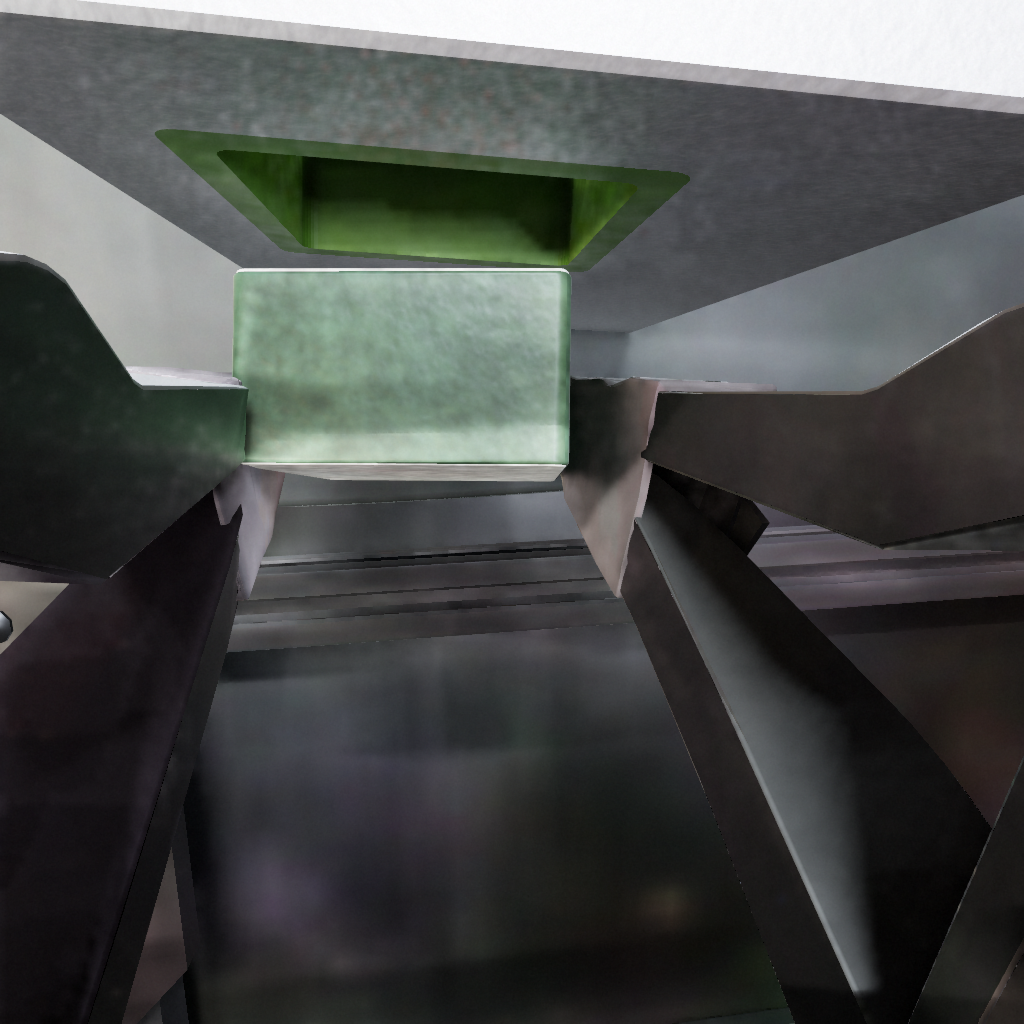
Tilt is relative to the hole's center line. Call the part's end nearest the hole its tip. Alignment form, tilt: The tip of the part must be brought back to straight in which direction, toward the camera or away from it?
The tip must be brought back 9° toward the camera.

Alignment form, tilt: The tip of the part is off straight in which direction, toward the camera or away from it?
The tip is off straight by 9° away from the camera.

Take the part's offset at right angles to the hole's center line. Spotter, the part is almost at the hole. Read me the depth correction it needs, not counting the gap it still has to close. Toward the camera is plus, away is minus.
+10.6 mm

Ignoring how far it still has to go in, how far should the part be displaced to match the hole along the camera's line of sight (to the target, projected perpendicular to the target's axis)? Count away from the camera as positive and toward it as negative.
-10.6 mm

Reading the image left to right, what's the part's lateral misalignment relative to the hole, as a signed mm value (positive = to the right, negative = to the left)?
-0.9 mm

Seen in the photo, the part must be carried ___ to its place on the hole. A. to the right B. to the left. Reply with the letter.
A

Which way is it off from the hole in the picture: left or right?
Left
